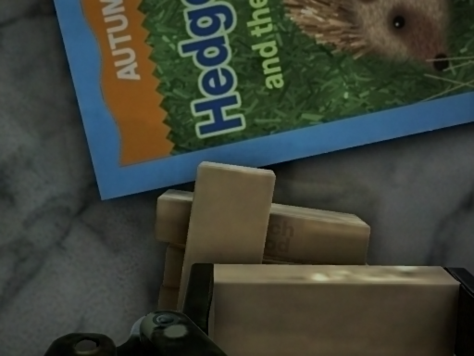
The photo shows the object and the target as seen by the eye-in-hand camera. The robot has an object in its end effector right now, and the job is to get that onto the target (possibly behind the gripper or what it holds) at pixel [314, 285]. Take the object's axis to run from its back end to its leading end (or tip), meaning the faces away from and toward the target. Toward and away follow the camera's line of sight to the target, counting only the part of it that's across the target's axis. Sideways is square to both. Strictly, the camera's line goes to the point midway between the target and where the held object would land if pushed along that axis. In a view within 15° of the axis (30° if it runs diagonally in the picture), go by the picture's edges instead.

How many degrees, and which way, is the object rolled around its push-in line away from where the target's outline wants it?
6° counterclockwise.
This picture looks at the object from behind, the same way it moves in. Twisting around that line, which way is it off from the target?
Counterclockwise.
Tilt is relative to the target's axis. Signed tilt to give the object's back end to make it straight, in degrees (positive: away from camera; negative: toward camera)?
-4°
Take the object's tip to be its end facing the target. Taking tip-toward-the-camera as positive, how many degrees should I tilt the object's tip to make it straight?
-4 degrees
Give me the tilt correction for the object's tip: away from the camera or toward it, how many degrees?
Away from the camera, 4°
